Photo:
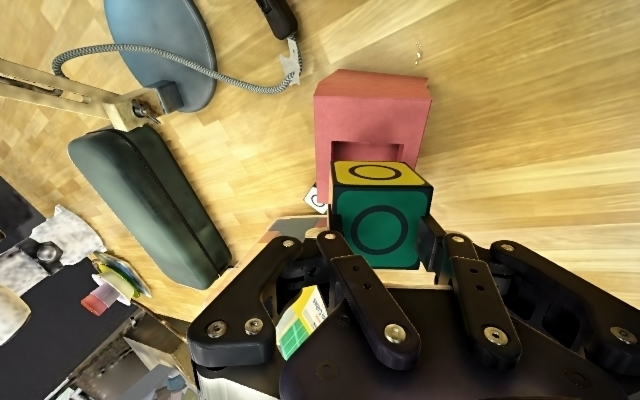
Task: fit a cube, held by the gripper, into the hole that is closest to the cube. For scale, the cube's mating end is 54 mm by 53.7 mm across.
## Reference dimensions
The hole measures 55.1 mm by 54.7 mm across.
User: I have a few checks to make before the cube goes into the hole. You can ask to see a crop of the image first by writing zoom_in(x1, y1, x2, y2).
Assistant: zoom_in(200, 100, 420, 320)
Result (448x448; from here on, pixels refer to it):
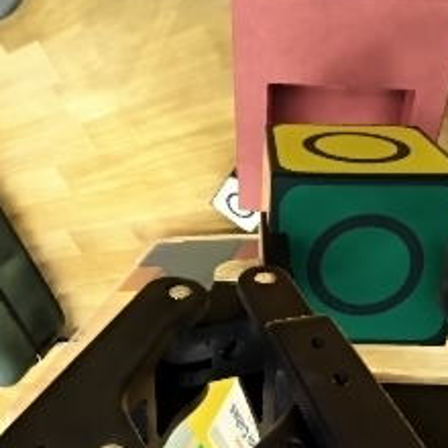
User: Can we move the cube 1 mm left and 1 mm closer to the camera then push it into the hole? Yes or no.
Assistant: No. Tilt the cube's tail end 8° left and 18° farther from the camera, pivoting on its leading end. Then make that move, and slide it straight in.
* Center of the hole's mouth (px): (334, 147)
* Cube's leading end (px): (335, 195)
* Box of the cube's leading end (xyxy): [260, 122, 419, 261]
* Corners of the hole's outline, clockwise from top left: (266, 82), (416, 89), (393, 203), (266, 194)
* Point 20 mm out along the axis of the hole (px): (334, 177)
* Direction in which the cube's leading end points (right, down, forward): [0.01, -0.37, 0.93]
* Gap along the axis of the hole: 29 mm
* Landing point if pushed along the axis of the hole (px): (336, 149)
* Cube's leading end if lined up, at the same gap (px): (333, 192)
